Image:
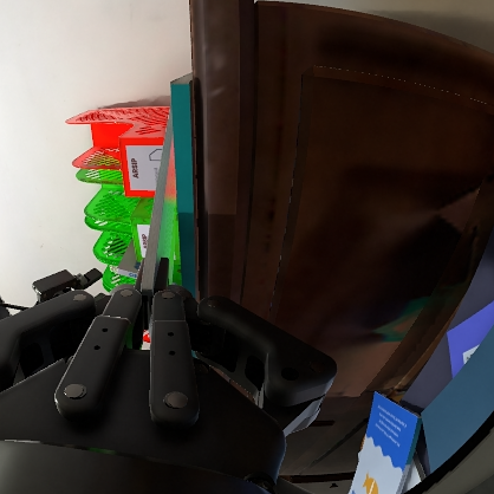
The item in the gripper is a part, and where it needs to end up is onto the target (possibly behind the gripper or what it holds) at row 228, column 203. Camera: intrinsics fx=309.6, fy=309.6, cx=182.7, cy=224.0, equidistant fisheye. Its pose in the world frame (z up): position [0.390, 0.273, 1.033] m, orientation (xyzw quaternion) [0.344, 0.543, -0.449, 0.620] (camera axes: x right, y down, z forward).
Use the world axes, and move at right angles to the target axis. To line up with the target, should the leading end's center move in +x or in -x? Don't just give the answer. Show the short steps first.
Move down in the image ≈ -27.5 mm, along [0.91, 0.42, 0.00]
Move away from the camera ≈ 10.8 mm, along [0.42, -0.91, 0.00]
x: -27.5 × 0.91 + 10.8 × 0.42 = -20.5 mm
Final answer: -x
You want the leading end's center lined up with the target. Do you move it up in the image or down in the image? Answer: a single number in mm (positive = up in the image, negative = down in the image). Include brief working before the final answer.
Leading end at (169, 257), target at (203, 228)
Gap along the axis ≈ 26.1 mm
Pushed straight on, it lands at (199, 260)
Its miss has a component of 31.9 px down in the image
Scale that way ≈ 1.16 px/mm
Offset = 31.9 / 1.16 = 27.5 mm
Final answer: 27.5
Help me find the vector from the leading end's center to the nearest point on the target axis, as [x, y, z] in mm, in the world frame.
[-20.3, -21.4, 0.0]
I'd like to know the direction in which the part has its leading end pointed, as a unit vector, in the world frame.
[0.06, -0.15, -0.99]
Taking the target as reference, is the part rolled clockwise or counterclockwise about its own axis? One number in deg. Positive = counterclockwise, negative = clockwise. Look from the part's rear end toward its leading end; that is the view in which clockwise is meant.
-19
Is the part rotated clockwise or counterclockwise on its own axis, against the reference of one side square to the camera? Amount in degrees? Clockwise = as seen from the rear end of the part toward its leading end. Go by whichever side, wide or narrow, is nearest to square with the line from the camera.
33° counterclockwise
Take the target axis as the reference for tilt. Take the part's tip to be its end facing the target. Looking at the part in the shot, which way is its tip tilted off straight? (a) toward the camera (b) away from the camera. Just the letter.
b
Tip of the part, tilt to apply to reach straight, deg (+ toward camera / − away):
10°
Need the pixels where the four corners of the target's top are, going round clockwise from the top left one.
(170, 80), (212, 62), (212, 272), (189, 403)
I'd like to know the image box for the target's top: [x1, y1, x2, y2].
[170, 62, 212, 403]
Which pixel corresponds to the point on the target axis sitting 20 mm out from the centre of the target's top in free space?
(181, 226)
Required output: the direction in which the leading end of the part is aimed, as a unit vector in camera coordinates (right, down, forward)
[1.00, 0.06, -0.01]
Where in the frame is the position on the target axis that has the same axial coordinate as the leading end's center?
(174, 226)
